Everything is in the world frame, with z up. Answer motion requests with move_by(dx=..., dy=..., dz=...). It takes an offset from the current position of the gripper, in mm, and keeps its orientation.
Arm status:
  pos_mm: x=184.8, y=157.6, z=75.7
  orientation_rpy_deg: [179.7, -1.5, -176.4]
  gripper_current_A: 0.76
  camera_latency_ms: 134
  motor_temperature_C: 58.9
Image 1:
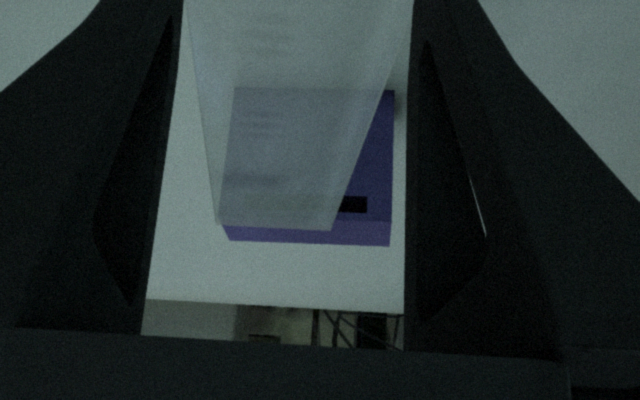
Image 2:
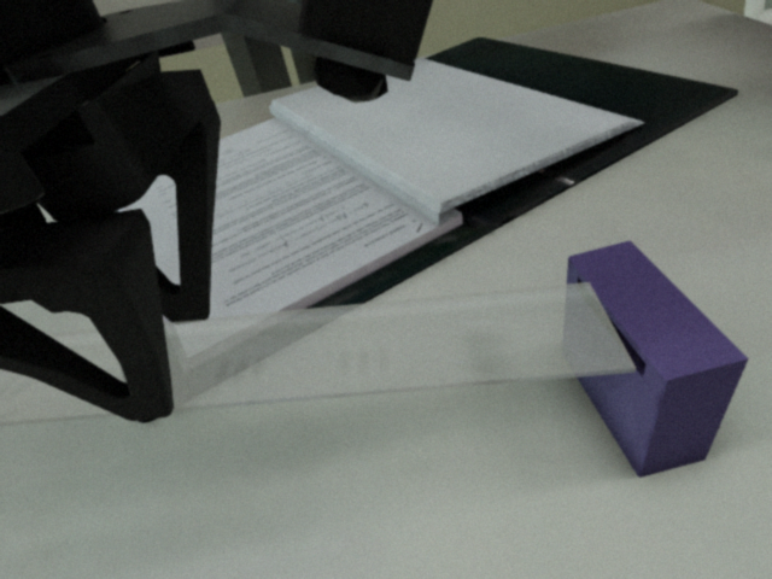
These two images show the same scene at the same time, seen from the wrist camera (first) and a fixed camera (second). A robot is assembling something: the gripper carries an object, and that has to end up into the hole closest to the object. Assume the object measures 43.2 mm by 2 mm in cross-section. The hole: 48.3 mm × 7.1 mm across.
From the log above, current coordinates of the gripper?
x=184.8, y=157.6, z=75.7
